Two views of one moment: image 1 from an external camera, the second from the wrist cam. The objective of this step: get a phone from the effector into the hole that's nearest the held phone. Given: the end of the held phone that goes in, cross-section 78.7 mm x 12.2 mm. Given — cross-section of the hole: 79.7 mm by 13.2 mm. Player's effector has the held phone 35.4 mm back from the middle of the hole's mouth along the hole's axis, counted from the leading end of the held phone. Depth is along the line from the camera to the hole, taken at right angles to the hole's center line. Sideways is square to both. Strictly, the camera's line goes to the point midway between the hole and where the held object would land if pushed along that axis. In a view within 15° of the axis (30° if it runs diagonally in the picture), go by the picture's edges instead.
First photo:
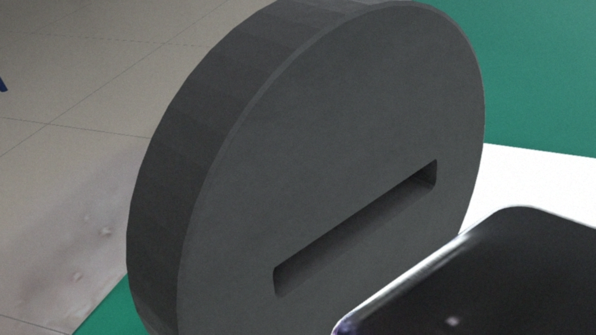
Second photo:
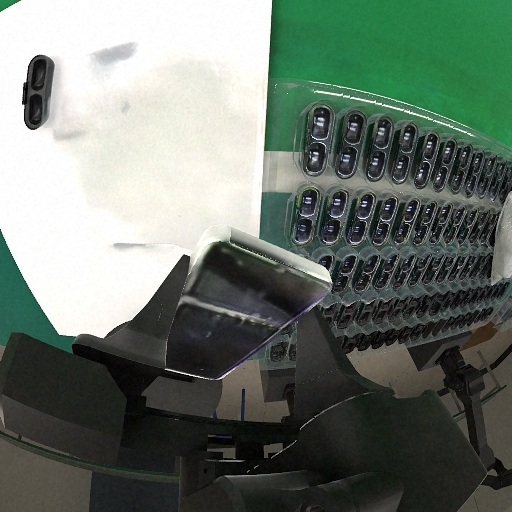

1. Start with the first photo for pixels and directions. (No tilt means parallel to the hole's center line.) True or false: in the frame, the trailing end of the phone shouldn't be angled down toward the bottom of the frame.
False

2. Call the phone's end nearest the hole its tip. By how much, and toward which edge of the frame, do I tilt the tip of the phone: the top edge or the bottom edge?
2° toward the top edge

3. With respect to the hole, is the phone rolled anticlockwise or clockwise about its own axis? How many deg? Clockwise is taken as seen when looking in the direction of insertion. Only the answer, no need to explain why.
0 deg

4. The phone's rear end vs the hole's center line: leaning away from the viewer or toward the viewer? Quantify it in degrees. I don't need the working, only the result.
8 deg toward

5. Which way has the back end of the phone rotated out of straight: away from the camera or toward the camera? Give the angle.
Toward the camera, 8°

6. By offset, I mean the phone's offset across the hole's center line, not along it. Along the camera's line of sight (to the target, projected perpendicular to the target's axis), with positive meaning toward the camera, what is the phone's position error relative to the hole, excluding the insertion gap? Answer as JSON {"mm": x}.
{"mm": 18.4}
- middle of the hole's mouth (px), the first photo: (364, 223)
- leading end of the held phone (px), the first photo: (423, 273)
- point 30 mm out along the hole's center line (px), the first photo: (439, 264)
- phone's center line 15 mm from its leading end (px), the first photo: (470, 297)
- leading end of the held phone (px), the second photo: (181, 368)
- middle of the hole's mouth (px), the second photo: (160, 370)
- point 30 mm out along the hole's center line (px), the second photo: (165, 358)
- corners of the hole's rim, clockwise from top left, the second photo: (125, 356), (195, 372), (195, 383), (123, 367)
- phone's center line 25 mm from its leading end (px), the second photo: (189, 359)
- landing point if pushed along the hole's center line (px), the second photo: (173, 382)
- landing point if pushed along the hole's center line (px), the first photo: (329, 220)

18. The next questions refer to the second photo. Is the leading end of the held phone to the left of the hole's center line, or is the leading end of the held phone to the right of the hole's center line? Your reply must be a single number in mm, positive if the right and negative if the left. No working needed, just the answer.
18.2

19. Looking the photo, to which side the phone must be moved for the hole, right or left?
Left
